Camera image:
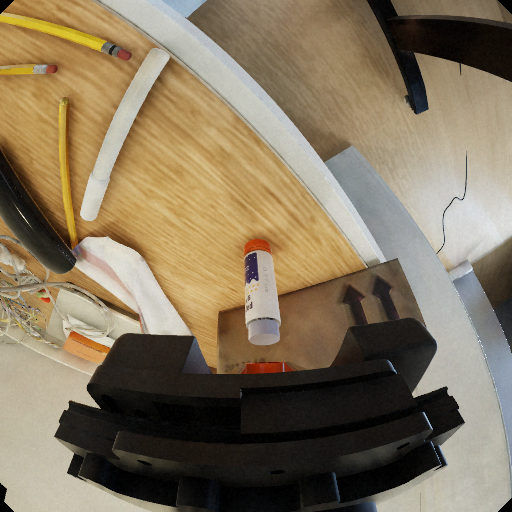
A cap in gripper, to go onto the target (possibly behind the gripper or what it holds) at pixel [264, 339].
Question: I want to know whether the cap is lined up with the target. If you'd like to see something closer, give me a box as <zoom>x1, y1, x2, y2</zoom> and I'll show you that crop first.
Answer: <zoom>220, 300, 320, 400</zoom>
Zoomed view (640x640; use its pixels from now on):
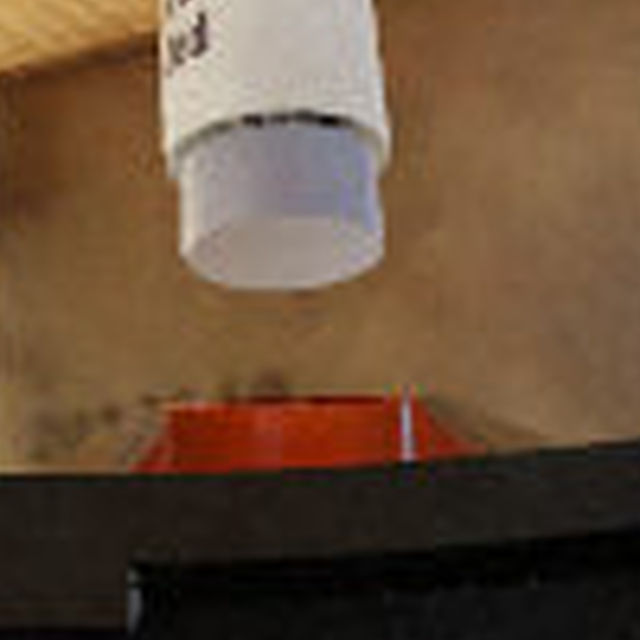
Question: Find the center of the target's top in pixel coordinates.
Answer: (284, 255)
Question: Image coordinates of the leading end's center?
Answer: (291, 401)
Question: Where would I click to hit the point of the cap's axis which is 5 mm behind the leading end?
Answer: (293, 447)
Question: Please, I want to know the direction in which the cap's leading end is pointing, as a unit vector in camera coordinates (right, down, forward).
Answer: [-0.02, -0.92, 0.39]
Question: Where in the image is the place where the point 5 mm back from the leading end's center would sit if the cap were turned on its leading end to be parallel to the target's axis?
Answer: (294, 445)
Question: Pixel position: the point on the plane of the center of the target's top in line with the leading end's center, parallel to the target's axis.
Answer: (283, 255)
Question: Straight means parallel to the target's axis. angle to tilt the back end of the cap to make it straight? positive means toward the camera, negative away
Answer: +19°
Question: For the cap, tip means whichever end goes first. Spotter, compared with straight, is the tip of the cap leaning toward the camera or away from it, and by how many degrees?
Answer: Toward the camera, 19°
